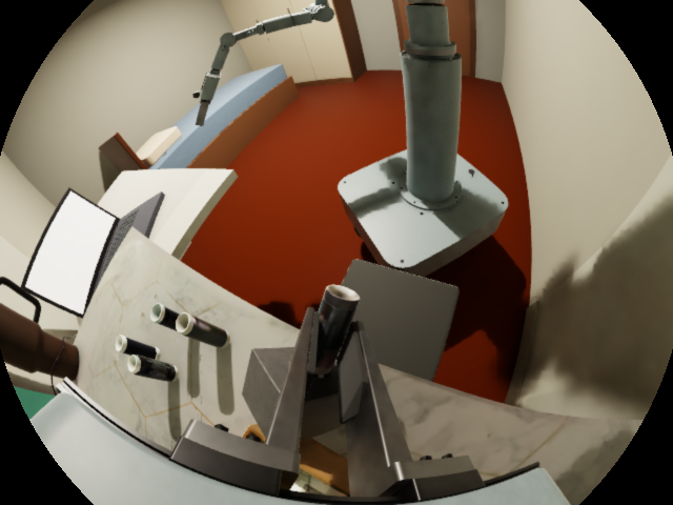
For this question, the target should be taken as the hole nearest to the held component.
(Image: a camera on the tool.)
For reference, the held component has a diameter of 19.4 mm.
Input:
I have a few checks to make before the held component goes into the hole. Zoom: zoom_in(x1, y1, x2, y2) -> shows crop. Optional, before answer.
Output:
zoom_in(230, 240, 390, 400)
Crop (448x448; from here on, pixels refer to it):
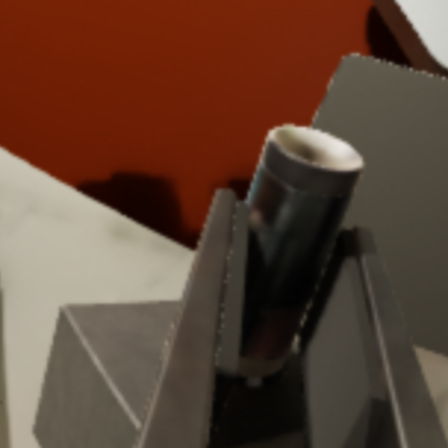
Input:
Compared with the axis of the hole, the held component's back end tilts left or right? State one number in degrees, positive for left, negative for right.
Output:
1
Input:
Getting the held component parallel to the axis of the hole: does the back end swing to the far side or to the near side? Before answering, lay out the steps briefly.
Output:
If it were straight, the held component would be seen about 57° from end-on
It's seen about 51° from end-on
Its back end leans 57 - 51 = 6° to the near side, so its leading end points to the far side
Final answer: far side
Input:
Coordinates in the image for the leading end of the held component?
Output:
(243, 348)
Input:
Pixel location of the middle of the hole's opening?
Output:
(239, 353)
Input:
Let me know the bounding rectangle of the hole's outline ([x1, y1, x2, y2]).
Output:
[189, 323, 288, 386]
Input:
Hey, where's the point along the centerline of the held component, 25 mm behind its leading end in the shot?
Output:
(276, 260)
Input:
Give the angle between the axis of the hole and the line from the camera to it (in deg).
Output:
56°
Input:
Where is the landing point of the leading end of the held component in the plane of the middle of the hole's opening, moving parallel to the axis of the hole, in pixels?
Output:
(240, 355)
